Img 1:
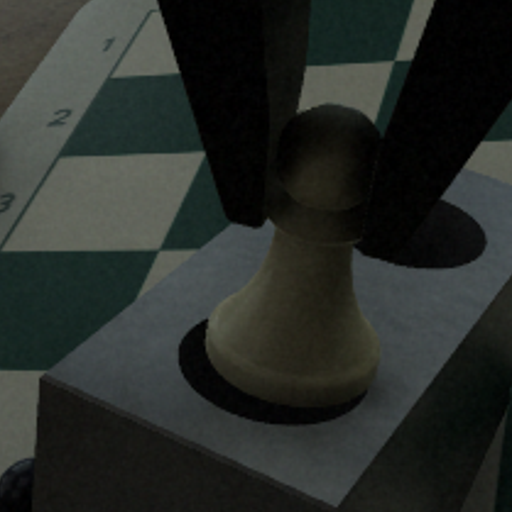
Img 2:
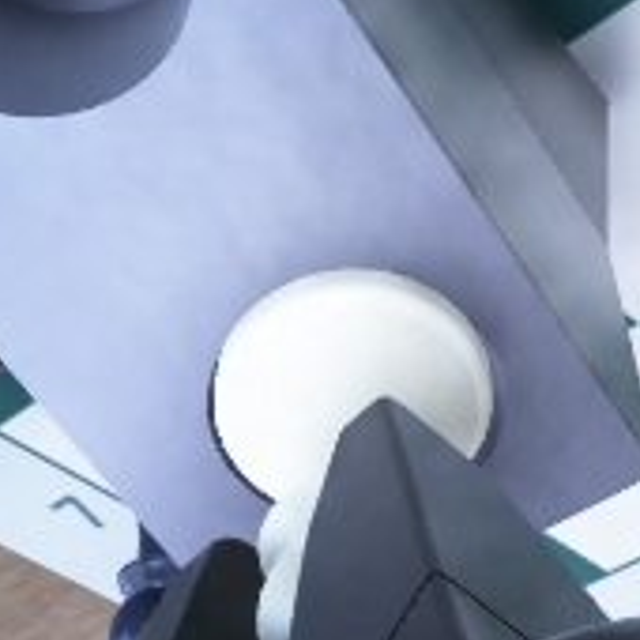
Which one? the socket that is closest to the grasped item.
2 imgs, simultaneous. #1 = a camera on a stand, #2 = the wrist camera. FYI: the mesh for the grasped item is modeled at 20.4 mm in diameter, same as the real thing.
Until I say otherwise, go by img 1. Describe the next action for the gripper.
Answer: Move the grasped item 0.002 m left and 0.002 m to the near side. Then push it straight in.
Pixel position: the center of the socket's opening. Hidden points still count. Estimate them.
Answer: (274, 363)
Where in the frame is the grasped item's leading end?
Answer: (290, 358)
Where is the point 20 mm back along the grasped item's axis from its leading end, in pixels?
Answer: (319, 211)
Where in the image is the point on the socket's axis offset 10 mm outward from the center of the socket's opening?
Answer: (287, 293)
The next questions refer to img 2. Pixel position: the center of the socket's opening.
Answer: (357, 406)
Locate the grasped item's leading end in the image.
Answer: (354, 381)
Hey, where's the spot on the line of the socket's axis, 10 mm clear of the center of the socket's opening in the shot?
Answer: (357, 486)
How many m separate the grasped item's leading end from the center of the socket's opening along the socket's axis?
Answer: 0.000 m
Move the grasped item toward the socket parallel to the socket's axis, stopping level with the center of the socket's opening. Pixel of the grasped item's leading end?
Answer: (354, 380)
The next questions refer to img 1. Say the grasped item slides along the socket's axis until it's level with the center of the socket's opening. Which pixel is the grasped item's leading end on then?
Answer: (290, 358)
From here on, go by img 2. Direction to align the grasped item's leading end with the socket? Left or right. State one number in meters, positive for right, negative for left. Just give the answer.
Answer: 0.000
